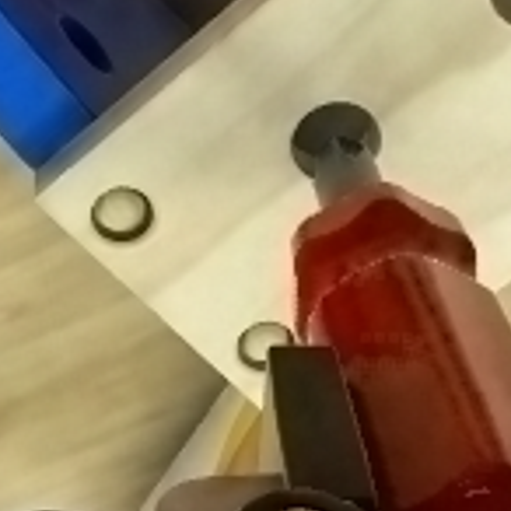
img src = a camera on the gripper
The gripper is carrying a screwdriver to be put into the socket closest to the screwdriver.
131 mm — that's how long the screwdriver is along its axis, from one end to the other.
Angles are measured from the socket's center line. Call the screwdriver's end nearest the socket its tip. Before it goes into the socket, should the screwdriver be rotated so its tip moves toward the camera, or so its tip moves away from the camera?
It should be rotated so its tip moves toward the camera.
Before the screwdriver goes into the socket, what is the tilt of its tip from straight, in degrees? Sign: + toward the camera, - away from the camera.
-9.4°
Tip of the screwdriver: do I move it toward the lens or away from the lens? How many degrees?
Toward the lens, 9.4°
